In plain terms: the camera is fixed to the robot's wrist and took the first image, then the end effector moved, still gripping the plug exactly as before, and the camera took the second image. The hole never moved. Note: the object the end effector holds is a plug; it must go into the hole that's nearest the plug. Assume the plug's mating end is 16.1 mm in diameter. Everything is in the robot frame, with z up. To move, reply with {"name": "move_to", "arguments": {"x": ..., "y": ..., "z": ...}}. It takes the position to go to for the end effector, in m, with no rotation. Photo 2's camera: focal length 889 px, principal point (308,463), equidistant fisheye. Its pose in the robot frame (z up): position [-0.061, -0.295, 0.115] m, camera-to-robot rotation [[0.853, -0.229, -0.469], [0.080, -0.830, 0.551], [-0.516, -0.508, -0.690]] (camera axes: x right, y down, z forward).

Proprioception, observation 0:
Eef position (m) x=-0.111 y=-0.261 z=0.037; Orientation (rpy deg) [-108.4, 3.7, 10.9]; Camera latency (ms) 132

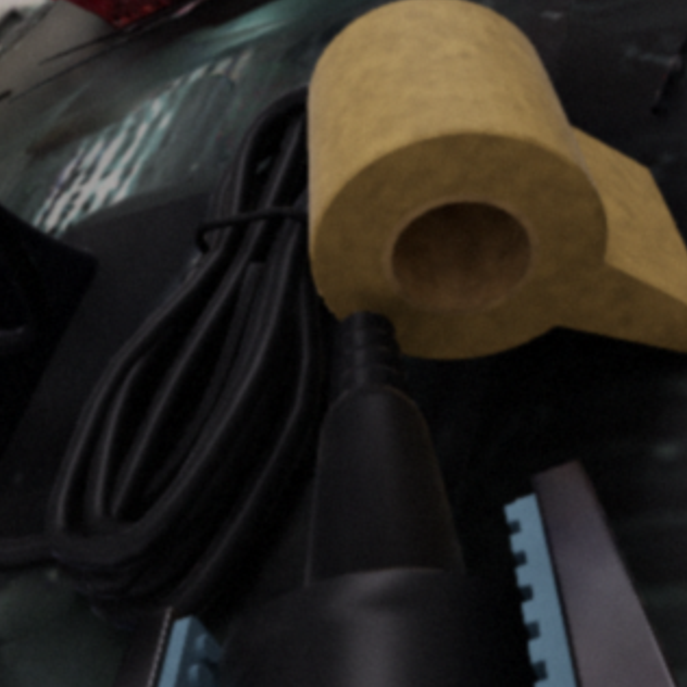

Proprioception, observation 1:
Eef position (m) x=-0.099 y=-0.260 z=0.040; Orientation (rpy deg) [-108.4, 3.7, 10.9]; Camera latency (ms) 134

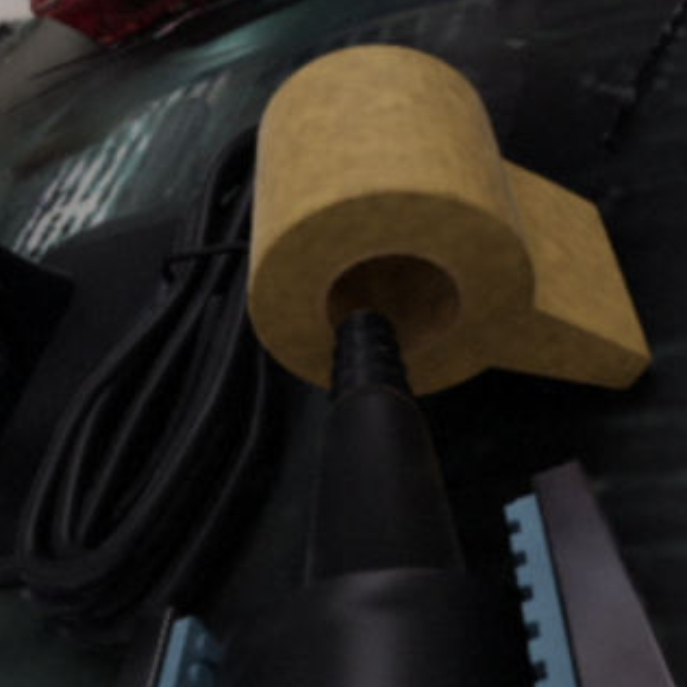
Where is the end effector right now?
x=-0.099 y=-0.260 z=0.040
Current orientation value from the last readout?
[-108.4, 3.7, 10.9]
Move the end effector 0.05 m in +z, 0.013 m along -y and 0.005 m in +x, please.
{"name": "move_to", "arguments": {"x": -0.094, "y": -0.273, "z": 0.090}}
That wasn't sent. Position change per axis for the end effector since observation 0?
x=0.012 y=0.001 z=0.003
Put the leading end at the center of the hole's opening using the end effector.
{"name": "move_to", "arguments": {"x": -0.096, "y": -0.257, "z": 0.038}}
